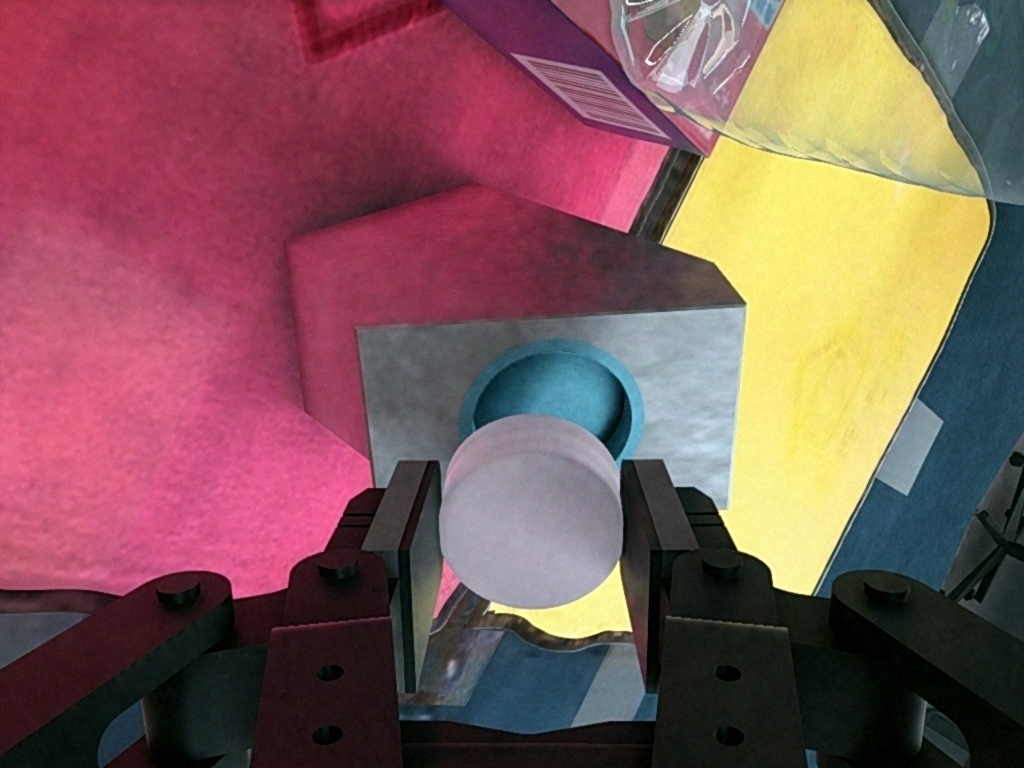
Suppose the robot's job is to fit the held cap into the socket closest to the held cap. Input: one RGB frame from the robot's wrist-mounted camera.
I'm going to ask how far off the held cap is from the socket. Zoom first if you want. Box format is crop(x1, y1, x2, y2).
crop(320, 260, 750, 690)
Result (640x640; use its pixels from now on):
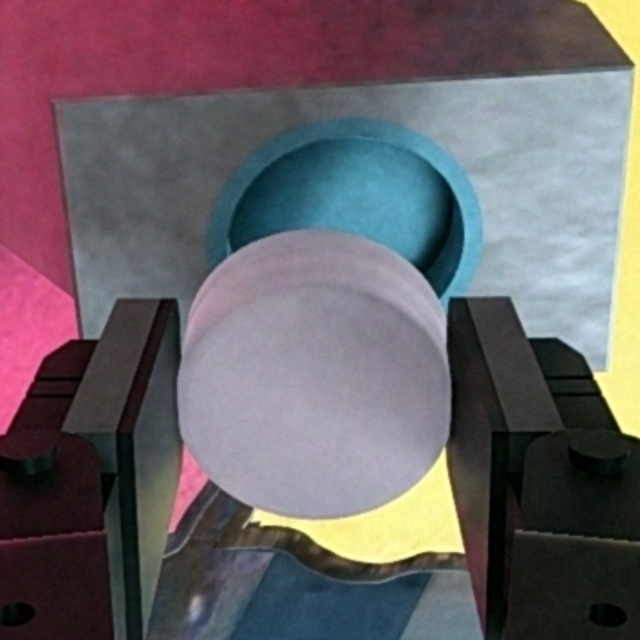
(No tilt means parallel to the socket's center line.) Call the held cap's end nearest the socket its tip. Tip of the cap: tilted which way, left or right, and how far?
6.5° to the right
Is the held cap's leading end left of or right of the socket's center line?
Left
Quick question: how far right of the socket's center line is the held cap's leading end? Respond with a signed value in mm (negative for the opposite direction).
-6.2
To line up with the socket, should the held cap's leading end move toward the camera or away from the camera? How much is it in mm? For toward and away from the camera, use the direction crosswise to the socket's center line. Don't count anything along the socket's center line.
Away, 2.0 mm
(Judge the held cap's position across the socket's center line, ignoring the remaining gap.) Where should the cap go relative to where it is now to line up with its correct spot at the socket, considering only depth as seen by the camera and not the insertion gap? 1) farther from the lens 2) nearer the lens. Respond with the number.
1
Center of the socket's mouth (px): (346, 244)
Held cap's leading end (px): (317, 343)
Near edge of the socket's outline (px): (327, 138)
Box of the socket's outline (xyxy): [227, 136, 464, 344]
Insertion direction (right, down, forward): [-0.07, -0.45, 0.89]
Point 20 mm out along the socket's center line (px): (362, 319)
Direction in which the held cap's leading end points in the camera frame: [0.05, -0.45, 0.89]
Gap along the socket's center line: 26.6 mm
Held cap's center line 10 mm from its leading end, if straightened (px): (324, 390)
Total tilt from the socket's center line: 6.6°
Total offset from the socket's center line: 6.5 mm
